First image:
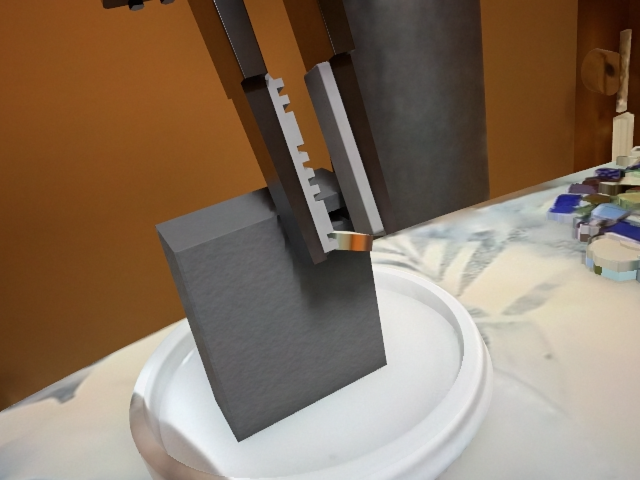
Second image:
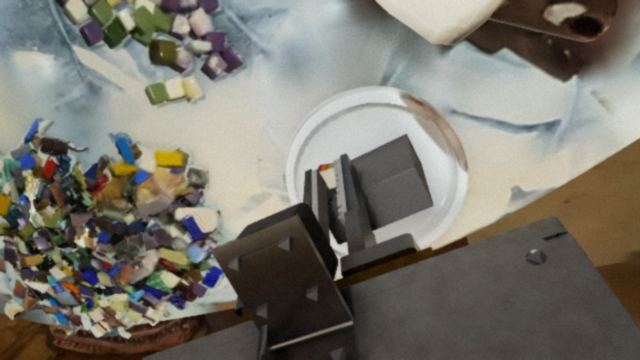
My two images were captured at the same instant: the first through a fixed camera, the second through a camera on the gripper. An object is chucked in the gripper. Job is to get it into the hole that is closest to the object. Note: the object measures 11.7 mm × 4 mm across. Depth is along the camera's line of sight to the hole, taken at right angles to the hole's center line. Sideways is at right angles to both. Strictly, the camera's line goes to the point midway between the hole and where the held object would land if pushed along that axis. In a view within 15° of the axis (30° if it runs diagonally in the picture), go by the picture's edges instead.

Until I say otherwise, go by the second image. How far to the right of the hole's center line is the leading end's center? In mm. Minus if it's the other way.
3

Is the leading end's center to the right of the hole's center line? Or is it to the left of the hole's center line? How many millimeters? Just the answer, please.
right, 3 mm

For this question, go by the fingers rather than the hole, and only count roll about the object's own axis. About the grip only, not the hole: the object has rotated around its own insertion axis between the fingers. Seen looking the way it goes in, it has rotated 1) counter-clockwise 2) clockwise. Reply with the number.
2

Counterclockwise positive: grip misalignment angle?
-23°

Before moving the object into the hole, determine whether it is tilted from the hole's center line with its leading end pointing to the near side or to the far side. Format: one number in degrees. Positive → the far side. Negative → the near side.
17

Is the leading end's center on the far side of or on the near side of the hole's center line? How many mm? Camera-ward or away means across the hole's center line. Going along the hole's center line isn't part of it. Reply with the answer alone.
far side, 2 mm

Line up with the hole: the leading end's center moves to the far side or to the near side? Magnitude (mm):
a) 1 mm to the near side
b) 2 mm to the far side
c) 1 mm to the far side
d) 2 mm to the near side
d

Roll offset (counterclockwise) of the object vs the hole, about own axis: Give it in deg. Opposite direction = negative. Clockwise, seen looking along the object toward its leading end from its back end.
-23
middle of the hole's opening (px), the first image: (329, 220)
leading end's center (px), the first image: (331, 237)
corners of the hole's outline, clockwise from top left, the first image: (307, 220), (347, 205), (349, 220), (311, 235)
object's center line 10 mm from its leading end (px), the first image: (344, 240)
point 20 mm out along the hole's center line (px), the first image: (368, 243)
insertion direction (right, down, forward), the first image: [-0.47, -0.32, 0.83]
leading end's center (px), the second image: (339, 185)
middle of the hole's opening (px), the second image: (338, 196)
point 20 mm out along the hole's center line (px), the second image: (320, 164)
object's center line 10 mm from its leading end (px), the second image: (331, 172)
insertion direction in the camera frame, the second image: [0.48, 0.84, 0.25]
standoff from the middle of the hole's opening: 4 mm
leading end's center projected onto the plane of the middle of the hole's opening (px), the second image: (342, 192)
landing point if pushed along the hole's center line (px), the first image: (324, 233)

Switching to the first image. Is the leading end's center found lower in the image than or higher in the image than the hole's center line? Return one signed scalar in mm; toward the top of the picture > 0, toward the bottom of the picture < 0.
-4

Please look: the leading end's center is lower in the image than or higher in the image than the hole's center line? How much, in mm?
lower, 4 mm

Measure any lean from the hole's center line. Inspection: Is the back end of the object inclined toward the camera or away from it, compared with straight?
The back end is inclined 15° toward the camera.

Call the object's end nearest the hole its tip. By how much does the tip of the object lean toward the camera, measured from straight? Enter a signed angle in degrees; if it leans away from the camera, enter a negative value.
-15°
